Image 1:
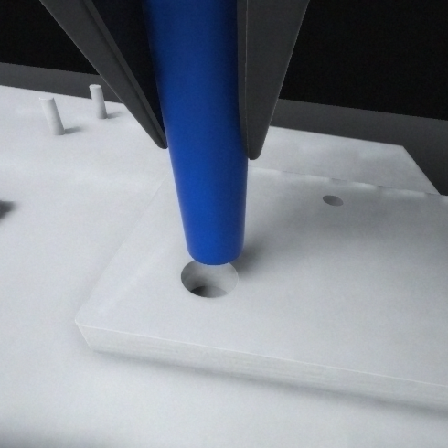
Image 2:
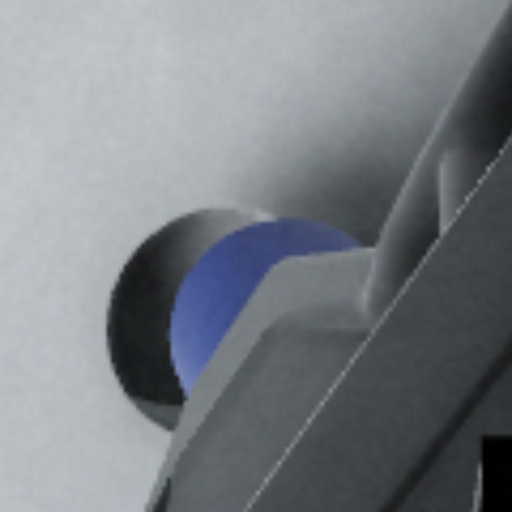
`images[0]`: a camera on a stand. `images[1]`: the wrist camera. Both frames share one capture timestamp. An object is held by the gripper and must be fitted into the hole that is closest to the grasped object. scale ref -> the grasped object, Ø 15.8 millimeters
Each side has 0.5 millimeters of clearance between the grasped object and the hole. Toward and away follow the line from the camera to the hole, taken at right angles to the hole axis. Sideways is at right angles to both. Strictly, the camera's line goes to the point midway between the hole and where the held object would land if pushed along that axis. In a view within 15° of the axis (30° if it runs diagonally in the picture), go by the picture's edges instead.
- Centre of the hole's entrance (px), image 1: (209, 275)
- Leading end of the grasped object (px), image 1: (215, 245)
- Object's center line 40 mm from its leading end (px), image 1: (203, 64)
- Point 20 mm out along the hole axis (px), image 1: (212, 219)
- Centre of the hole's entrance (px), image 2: (223, 325)
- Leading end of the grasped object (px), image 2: (283, 330)
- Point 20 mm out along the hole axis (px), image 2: (303, 375)
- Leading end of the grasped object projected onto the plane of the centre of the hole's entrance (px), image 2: (242, 306)
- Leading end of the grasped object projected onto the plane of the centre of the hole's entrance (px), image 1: (213, 272)
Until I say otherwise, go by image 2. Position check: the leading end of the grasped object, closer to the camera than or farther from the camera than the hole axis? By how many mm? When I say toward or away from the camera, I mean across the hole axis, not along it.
Farther, 0.5 mm
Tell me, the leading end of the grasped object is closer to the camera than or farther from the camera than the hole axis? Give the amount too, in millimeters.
Farther, 0.5 mm
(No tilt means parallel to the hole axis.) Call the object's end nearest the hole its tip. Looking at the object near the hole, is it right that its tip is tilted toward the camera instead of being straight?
No
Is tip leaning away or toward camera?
away
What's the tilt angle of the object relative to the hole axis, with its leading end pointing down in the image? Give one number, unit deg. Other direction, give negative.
-8
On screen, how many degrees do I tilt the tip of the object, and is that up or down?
8°, down
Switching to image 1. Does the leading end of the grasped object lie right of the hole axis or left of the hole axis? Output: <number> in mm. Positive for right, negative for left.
1.1
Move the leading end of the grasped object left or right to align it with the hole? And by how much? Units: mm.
Left, 1.1 mm
